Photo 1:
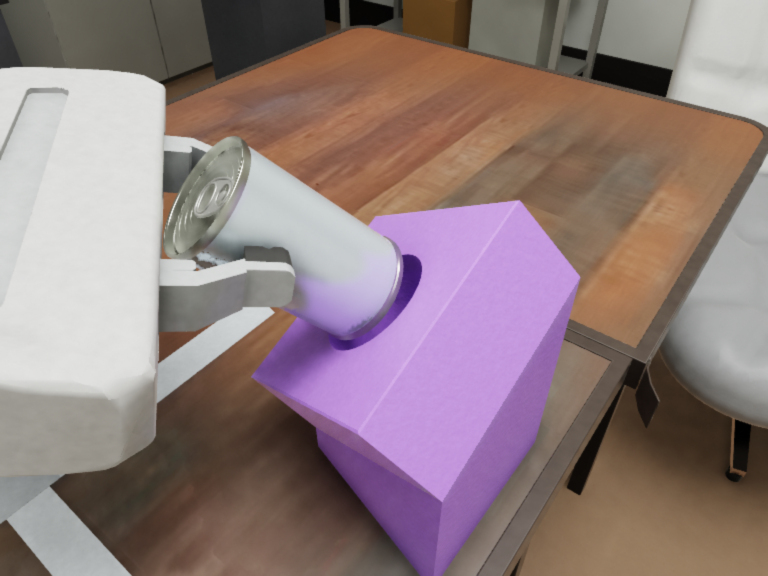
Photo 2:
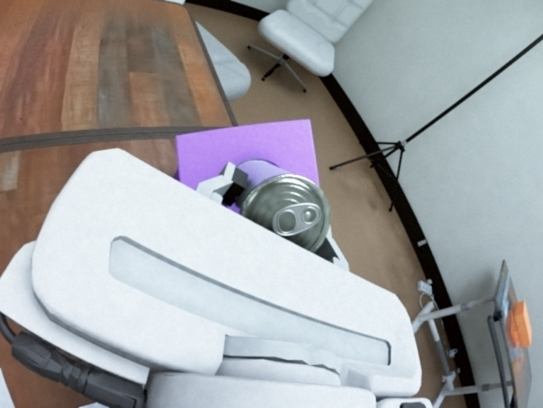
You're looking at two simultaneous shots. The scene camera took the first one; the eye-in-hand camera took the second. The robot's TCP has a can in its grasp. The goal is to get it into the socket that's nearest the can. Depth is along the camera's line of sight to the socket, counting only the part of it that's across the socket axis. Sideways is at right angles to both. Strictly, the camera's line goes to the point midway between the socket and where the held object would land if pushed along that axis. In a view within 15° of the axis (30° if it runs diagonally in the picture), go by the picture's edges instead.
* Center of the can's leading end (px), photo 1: [362, 287]
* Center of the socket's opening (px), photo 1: [373, 300]
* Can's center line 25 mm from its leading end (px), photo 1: [323, 265]
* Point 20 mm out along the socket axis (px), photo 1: [345, 273]
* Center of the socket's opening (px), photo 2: [257, 192]
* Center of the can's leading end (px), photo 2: [254, 190]
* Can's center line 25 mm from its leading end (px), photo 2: [261, 197]
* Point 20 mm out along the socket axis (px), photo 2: [257, 191]
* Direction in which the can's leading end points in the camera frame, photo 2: [-0.26, -0.25, 0.93]
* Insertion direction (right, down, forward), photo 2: [-0.07, -0.02, 1.00]
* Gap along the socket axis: 8 mm
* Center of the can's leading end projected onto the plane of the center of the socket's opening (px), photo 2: [254, 190]
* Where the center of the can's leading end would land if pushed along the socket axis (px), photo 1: [372, 298]
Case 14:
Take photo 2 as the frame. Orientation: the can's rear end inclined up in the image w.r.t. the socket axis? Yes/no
No
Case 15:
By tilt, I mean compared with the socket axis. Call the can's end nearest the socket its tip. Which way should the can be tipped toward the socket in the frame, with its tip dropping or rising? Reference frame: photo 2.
dropping
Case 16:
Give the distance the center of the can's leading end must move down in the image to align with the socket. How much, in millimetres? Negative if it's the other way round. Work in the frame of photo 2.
1
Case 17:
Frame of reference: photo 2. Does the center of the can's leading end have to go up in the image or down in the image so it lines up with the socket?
Down
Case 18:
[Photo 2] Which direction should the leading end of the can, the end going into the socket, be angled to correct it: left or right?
right
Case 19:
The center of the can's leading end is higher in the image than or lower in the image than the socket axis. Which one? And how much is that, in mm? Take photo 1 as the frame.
1 mm higher
